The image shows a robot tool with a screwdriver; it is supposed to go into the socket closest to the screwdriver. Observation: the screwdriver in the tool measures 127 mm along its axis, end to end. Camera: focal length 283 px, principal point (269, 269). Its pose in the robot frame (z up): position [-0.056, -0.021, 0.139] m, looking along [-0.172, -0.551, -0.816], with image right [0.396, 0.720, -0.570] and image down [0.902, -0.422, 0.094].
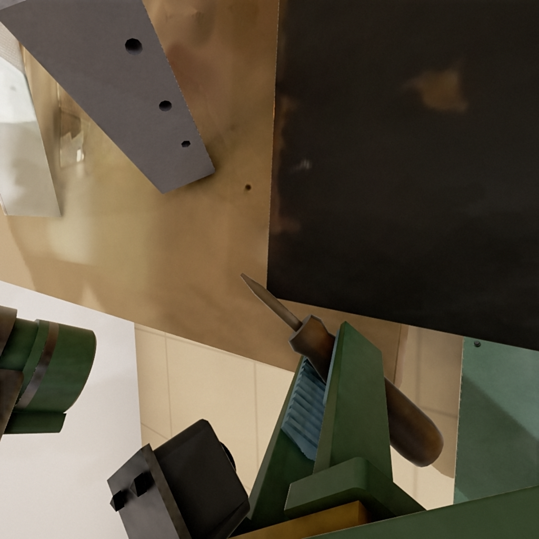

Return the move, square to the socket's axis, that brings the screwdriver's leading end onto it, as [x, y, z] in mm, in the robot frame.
[0.0, 2.3, 7.0]
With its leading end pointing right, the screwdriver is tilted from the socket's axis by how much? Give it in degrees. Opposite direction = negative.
-24
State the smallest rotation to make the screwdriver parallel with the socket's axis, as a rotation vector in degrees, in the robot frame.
[0, -18, -17]
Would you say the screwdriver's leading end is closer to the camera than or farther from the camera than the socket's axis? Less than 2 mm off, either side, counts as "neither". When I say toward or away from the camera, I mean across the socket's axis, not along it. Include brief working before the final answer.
Leading end at (241, 274), socket at (165, 106)
Gap along the axis ≈ 102.5 mm
Pushed straight in, it lands at (174, 113)
Its miss has a component of 9.8 px farther from the camera
Scale that way ≈ 1.44 px/mm
Offset = 9.8 / 1.44 = 6.8 mm
Final answer: farther
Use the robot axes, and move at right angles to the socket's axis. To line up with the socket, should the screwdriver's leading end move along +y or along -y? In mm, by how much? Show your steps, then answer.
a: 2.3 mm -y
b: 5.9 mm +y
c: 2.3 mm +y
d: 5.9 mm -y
Move right ≈ -2.8 mm, along [0.00, 0.76, -0.65]
Move farther from the camera ≈ -6.8 mm, along [0.00, -0.65, -0.76]
y: -2.8 × 0.76 + -6.8 × -0.65 = 2.3 mm
Final answer: c
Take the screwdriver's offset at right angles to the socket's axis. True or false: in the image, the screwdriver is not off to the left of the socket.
True
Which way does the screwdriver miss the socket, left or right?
right
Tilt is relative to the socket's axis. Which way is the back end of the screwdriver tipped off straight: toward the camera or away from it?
The back end is tipped away from the camera.
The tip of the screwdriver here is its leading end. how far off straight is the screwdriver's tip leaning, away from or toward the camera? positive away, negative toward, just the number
-3°
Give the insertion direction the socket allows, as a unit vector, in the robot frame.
[-1.00, 0.00, 0.00]
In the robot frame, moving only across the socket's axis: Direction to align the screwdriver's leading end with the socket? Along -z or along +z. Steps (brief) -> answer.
Move right ≈ -2.8 mm, along [0.00, 0.76, -0.65]
Move farther from the camera ≈ -6.8 mm, along [0.00, -0.65, -0.76]
z: -2.8 × -0.65 + -6.8 × -0.76 = 7.0 mm
Final answer: +z
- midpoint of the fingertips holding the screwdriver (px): (339, 354)
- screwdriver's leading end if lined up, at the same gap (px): (235, 273)
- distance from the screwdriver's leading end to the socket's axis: 7.4 mm
